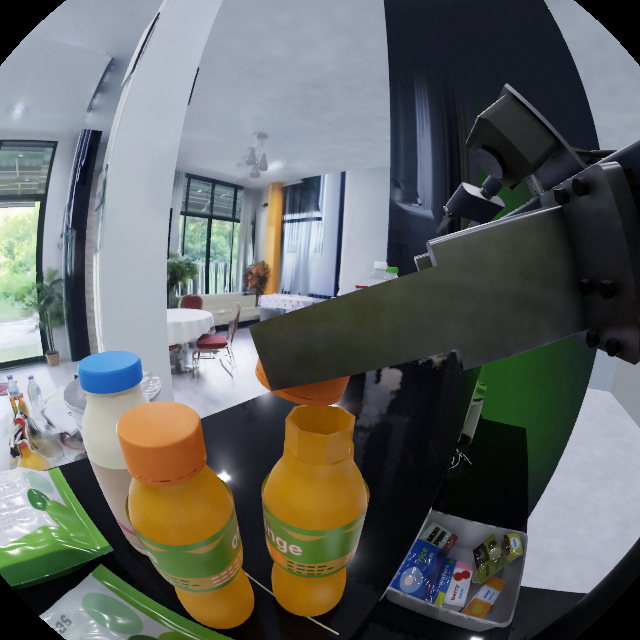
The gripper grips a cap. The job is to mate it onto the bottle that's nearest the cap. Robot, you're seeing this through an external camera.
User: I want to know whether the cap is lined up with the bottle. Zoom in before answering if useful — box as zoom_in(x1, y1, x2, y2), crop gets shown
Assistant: zoom_in(230, 310, 410, 490)
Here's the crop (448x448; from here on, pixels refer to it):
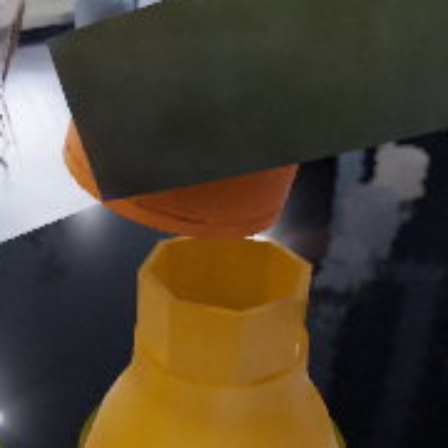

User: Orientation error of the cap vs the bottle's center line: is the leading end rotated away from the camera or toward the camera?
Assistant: Away

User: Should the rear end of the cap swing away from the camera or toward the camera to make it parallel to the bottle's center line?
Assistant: Away
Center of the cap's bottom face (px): (172, 177)
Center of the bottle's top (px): (226, 268)

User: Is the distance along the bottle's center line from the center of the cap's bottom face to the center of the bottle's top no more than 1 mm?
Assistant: No
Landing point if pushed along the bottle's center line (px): (169, 271)
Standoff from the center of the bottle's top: 15.7 mm
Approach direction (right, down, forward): [-0.06, 0.98, 0.18]

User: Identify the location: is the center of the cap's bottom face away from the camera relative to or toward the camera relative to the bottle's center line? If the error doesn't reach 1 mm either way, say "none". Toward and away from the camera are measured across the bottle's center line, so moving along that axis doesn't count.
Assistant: Toward

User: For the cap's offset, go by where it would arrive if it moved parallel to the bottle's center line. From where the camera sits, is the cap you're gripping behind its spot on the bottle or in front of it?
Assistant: In front

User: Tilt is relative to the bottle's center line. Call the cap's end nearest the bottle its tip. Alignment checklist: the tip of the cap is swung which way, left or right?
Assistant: left

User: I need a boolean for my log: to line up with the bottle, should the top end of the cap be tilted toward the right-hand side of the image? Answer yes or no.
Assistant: no
